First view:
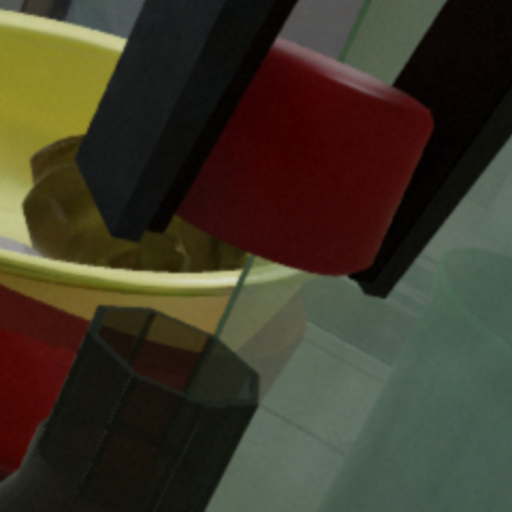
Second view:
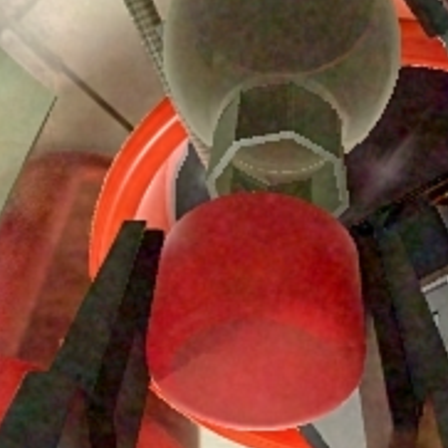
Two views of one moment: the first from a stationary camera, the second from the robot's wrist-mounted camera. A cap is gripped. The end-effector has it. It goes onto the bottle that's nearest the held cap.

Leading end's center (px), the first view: (253, 228)
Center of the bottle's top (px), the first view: (177, 353)
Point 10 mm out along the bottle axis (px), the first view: (208, 289)
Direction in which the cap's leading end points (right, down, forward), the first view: [-0.37, 0.88, 0.28]
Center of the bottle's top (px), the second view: (277, 193)
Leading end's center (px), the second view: (259, 261)
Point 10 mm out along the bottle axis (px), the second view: (277, 225)
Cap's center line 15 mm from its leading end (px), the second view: (256, 332)
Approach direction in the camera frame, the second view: [0.05, -0.67, 0.74]
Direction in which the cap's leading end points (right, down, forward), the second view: [0.05, -0.73, 0.68]
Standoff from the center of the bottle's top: 19 mm
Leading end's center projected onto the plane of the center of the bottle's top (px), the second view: (262, 194)
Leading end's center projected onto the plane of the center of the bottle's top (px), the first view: (192, 354)
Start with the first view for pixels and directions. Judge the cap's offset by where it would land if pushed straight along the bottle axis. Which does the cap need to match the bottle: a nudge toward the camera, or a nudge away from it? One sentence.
It needs a nudge toward the camera.
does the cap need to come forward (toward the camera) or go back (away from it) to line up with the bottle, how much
forward, 2 mm
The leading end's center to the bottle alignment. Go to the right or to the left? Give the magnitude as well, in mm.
Left, 2 mm
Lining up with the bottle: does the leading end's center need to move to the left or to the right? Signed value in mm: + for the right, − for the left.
-2
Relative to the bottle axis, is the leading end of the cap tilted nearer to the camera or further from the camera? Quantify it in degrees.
Nearer, 4°
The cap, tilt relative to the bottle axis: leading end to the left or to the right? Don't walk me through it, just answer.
Right
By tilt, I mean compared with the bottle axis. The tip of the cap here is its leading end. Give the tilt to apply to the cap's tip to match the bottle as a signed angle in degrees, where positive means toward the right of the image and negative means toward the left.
-3°
